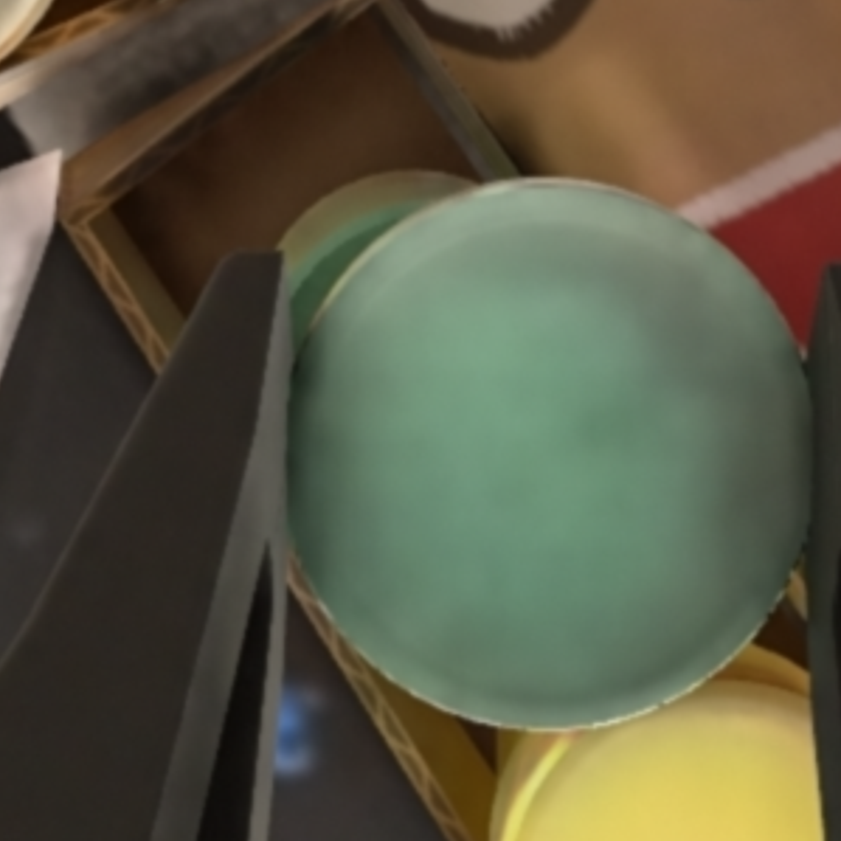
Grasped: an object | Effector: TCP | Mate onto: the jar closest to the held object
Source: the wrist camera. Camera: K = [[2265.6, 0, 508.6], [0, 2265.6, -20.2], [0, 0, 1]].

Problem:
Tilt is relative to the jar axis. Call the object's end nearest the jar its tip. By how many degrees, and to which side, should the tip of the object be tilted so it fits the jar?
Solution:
4° to the left
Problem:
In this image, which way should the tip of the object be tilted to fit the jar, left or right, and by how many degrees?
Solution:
Left, 4 degrees
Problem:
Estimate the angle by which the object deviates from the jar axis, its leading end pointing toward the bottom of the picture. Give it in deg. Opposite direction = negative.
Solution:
2
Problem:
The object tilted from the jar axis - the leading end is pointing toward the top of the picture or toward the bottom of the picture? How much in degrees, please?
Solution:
down, 2 deg
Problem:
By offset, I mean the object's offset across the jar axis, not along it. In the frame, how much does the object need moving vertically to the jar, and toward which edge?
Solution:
0.7 mm, toward the bottom edge
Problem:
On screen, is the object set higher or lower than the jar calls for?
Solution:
higher
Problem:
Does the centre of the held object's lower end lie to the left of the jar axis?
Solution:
no
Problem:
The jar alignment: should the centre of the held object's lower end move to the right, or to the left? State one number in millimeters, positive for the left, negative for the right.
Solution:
4.8
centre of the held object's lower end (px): (543, 433)
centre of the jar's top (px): (433, 378)
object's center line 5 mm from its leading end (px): (547, 446)
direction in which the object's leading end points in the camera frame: [-0.03, 0.05, 1.00]
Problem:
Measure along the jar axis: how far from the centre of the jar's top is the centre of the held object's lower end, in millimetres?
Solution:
Can't tell exactly from nearly end-on: roughly 22 to 39 mm. A side view would settle it.
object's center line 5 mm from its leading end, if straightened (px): (553, 449)
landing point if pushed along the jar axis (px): (501, 367)
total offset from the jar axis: 4.9 mm
